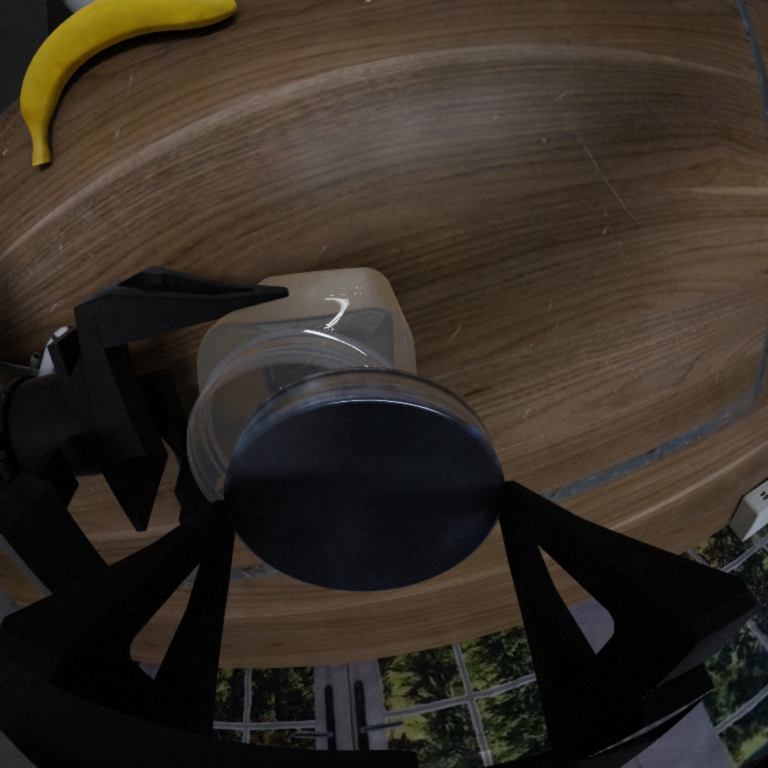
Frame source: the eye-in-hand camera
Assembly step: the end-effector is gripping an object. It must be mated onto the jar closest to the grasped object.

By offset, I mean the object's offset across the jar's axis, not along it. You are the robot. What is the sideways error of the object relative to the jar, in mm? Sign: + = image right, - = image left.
+20.6 mm
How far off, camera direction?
2.8 mm too far from the camera.
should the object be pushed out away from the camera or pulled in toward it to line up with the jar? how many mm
pulled in toward the camera, 2.8 mm
